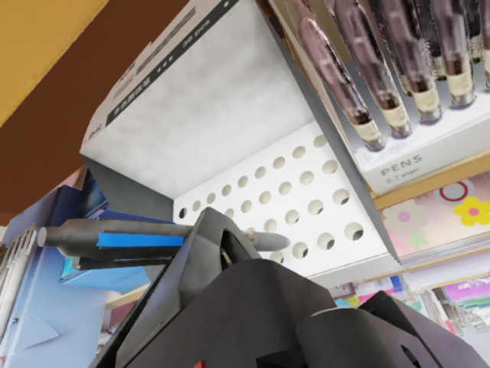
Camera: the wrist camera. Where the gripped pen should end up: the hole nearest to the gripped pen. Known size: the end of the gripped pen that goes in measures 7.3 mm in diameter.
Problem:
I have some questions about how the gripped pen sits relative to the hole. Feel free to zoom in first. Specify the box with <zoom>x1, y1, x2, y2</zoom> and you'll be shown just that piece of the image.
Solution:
<zoom>240, 190, 340, 290</zoom>
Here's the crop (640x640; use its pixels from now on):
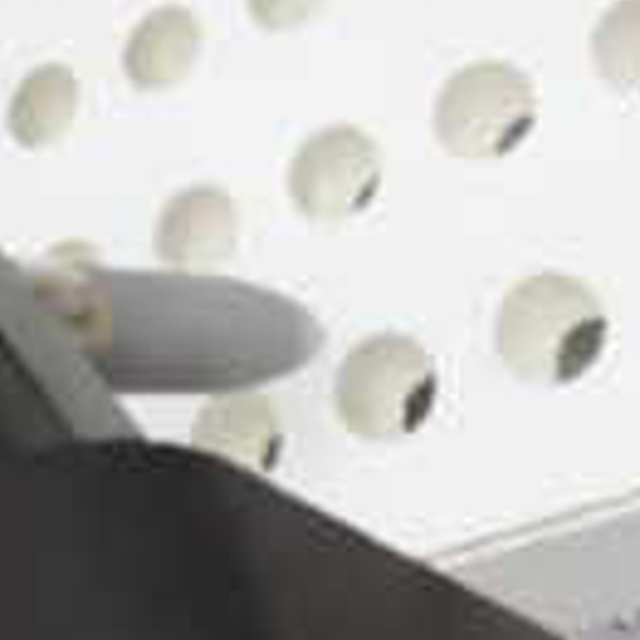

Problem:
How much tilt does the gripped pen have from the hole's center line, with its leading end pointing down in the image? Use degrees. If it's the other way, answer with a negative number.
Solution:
-11
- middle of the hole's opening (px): (384, 386)
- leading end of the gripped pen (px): (318, 336)

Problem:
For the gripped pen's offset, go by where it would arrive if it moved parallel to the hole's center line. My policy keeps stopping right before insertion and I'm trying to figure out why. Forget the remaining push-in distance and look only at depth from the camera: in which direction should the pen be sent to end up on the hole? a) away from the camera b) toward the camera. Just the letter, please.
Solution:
b

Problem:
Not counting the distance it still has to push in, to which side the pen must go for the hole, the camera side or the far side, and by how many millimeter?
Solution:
To the camera side, 2.7 mm.
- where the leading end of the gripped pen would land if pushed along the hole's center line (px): (370, 365)
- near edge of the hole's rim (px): (430, 411)
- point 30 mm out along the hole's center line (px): (241, 310)

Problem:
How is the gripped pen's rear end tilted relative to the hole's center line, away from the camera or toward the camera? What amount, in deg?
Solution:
toward, 9°

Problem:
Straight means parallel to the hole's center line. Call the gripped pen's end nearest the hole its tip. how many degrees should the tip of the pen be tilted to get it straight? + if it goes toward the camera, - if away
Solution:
+9°
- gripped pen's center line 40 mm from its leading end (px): (118, 331)
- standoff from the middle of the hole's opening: 11.7 mm
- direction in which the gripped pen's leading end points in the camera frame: [0.55, 0.18, 0.82]
